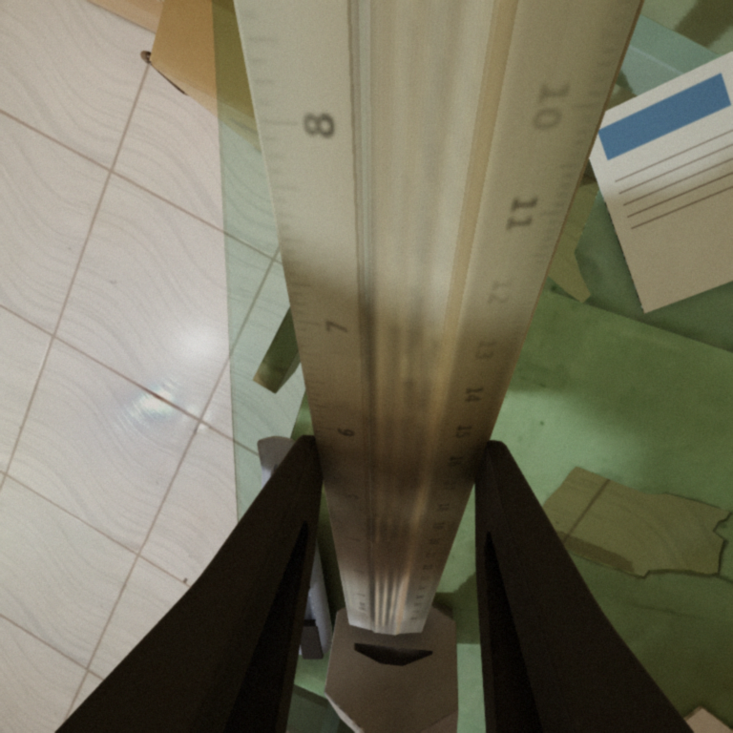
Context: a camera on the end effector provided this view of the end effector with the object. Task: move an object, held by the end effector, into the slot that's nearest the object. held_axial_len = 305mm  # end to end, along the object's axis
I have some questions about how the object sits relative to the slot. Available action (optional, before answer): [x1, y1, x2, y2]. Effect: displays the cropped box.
[210, 410, 500, 700]
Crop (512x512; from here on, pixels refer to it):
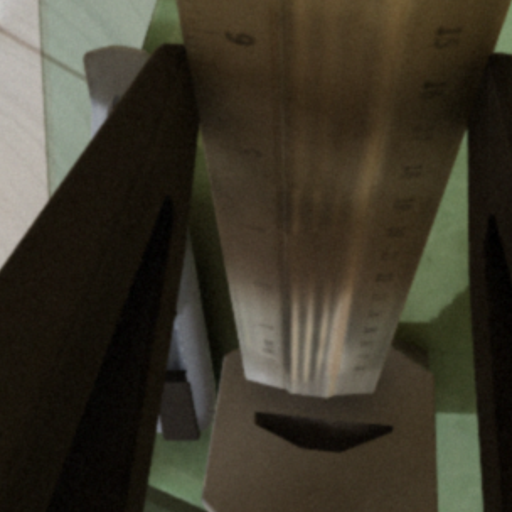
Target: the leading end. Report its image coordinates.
(309, 388)
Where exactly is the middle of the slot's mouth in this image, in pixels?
(321, 434)
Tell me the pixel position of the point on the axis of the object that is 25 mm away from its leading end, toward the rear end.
(311, 363)
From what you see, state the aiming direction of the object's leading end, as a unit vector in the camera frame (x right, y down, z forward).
[0.02, 0.67, 0.74]
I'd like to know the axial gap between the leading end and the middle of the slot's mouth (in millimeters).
16.0
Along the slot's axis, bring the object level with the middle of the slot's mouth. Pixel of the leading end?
(314, 411)
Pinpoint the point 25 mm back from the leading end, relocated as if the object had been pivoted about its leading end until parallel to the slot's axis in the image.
(299, 348)
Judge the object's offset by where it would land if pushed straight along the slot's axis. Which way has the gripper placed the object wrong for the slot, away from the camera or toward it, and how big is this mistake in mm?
Away from the camera, 5.5 mm.
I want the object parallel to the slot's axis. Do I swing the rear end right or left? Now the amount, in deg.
4° left
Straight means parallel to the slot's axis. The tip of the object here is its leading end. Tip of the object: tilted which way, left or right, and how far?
4° to the left
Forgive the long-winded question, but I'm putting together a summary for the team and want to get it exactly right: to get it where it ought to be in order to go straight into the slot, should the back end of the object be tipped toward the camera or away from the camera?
Away
